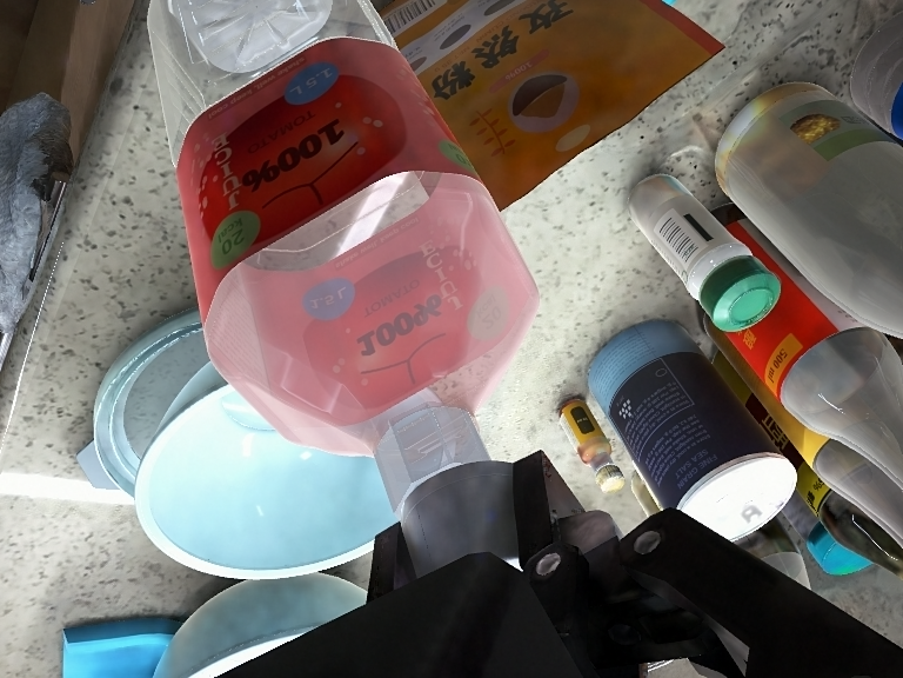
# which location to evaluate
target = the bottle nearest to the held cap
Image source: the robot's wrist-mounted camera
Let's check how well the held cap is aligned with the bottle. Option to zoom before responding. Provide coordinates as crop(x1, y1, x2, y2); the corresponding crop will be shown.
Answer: crop(340, 340, 610, 610)
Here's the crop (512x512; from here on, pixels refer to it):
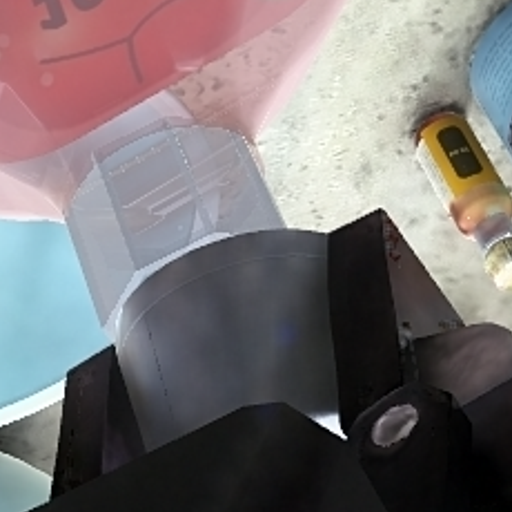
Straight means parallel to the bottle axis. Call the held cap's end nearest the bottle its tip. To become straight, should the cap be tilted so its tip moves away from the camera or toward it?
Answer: It should be tilted so its tip moves away from the camera.
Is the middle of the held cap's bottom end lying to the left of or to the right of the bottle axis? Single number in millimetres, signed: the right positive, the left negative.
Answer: 4.0
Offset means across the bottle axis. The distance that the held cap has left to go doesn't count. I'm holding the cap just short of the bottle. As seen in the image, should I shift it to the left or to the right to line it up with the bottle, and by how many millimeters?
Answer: To the left, 4.0 mm
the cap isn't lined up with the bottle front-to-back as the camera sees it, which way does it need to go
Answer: back, away from the camera
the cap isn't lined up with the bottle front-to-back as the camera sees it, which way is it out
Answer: forward, toward the camera
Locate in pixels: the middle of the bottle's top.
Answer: [208, 305]
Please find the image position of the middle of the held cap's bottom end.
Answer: [245, 310]
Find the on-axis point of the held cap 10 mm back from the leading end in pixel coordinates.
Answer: [264, 380]
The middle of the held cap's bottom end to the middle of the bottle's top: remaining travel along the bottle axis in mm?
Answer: 4.7 mm
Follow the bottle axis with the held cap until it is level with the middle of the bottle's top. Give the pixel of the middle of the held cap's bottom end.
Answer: [233, 280]
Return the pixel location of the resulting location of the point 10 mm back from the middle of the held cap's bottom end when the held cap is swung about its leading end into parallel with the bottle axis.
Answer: [272, 375]
